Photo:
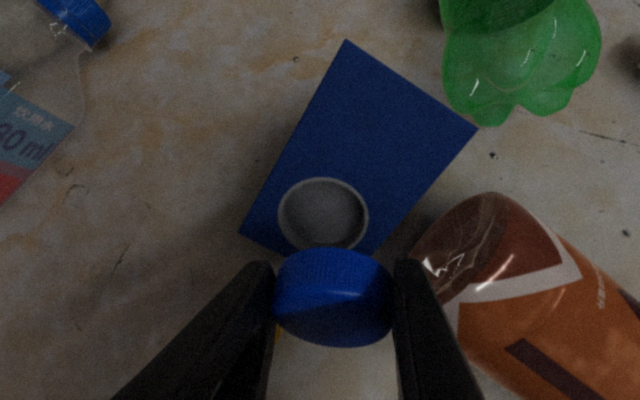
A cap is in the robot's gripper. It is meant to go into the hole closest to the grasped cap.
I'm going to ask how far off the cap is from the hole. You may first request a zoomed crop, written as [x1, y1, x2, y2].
[250, 150, 490, 390]
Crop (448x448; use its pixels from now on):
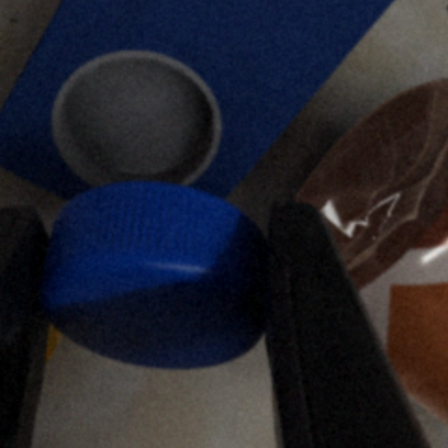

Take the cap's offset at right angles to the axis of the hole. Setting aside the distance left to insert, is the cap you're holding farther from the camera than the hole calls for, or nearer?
Nearer

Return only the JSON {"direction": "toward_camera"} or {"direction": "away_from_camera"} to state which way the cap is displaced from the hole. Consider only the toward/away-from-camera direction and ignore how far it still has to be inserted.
{"direction": "toward_camera"}

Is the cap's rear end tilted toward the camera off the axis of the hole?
no

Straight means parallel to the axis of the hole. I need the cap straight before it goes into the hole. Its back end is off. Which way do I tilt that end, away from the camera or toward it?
Toward the camera.

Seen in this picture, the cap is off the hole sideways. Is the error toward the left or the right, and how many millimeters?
Toward the right, 5.2 mm

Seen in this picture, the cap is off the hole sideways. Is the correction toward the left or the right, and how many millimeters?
Toward the left, 5.2 mm
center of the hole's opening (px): (135, 129)
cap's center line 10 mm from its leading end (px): (149, 317)
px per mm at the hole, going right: 5.1
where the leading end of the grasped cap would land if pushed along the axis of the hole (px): (163, 122)
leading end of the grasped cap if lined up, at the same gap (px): (120, 254)
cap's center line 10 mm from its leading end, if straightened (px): (155, 303)
